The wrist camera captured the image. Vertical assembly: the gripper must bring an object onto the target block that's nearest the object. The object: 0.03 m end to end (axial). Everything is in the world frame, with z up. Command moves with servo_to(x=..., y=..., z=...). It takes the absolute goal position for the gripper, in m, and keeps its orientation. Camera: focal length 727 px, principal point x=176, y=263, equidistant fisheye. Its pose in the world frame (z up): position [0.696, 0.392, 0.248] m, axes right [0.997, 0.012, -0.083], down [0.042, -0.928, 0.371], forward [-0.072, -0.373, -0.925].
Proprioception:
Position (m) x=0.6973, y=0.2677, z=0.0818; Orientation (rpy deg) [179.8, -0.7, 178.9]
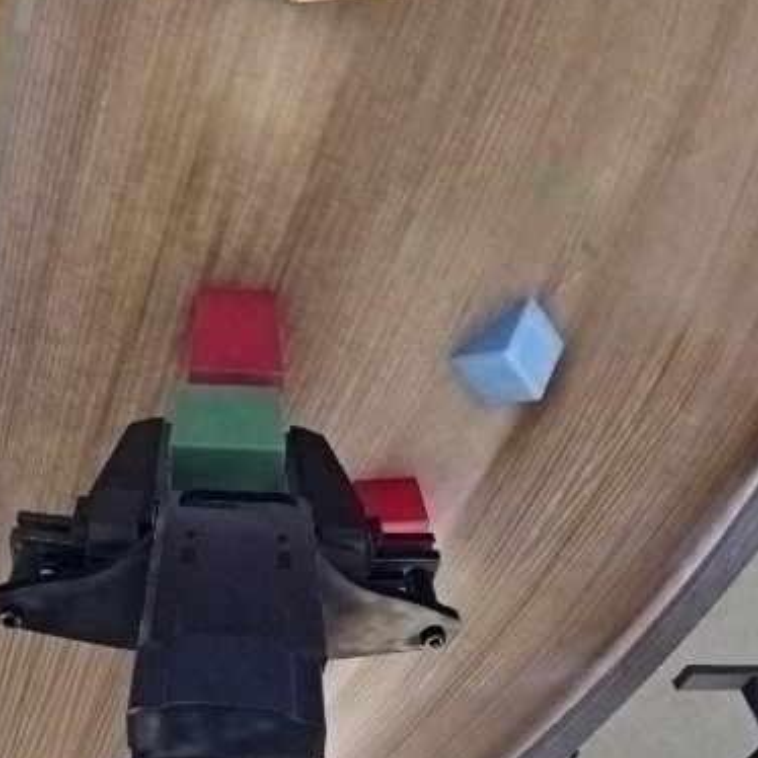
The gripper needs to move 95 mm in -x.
servo_to(x=0.6023, y=0.2677, z=0.0818)
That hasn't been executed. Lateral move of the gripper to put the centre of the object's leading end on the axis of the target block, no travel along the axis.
servo_to(x=0.6993, y=0.2660, z=0.0818)
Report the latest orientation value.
[179.8, -0.7, 178.9]
